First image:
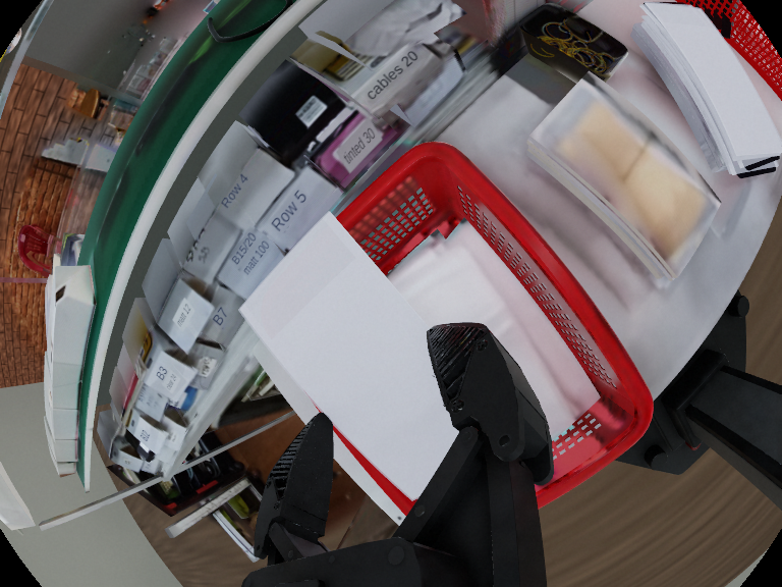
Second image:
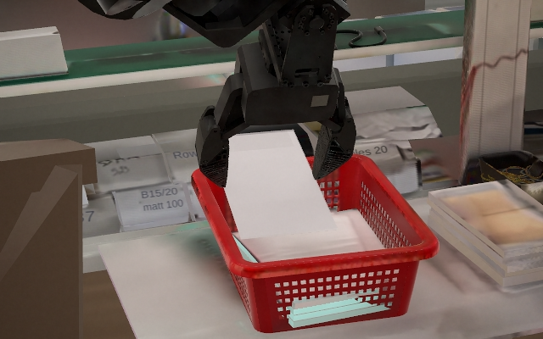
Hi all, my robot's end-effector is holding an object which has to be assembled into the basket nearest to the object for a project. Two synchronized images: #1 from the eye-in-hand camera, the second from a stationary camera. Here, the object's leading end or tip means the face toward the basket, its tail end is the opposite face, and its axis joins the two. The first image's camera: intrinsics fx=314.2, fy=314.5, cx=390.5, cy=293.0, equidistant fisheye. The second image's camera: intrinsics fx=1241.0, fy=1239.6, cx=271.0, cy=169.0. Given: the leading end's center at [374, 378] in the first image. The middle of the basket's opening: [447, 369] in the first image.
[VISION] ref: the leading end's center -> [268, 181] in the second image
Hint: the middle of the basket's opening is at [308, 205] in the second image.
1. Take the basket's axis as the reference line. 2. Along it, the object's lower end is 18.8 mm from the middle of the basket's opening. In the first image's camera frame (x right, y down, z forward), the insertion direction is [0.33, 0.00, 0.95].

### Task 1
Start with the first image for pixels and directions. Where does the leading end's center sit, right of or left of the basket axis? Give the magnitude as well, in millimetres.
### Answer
left, 39 mm
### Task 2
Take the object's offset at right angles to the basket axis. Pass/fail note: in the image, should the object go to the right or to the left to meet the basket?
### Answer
To the right
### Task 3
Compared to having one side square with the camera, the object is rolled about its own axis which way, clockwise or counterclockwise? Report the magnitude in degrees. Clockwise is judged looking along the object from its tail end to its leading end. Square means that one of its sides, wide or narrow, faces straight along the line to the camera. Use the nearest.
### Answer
clockwise, 19.7°
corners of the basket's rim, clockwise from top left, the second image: [202, 172], [358, 156], [430, 243], [246, 265]
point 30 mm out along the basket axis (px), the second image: [307, 175]
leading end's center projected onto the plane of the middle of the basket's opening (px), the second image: [269, 199]
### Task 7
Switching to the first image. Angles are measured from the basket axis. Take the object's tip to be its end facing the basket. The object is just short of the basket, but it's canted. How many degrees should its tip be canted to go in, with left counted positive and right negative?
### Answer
-7.7°
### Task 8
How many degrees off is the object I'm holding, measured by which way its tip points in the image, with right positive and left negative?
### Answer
-7.7°
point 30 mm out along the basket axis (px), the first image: [438, 383]
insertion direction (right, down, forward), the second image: [0.02, 0.93, 0.37]
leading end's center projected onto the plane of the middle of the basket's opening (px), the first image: [385, 370]
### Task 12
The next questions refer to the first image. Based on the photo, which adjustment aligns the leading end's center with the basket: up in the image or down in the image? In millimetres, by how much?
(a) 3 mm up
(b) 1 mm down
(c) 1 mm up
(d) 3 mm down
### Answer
a
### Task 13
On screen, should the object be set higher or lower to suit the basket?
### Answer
higher
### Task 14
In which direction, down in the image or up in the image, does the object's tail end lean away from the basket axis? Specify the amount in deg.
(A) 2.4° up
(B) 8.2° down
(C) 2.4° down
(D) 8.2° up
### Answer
B
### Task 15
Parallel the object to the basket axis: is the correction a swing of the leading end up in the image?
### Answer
no
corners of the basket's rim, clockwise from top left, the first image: [268, 310], [433, 148], [647, 418], [445, 540]
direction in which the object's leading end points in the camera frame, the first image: [0.19, -0.15, 0.97]
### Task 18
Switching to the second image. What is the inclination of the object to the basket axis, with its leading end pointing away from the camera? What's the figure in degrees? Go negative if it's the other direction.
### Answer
10.9
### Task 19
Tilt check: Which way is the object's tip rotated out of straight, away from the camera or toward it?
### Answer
The tip is rotated 10.9° away from the camera.
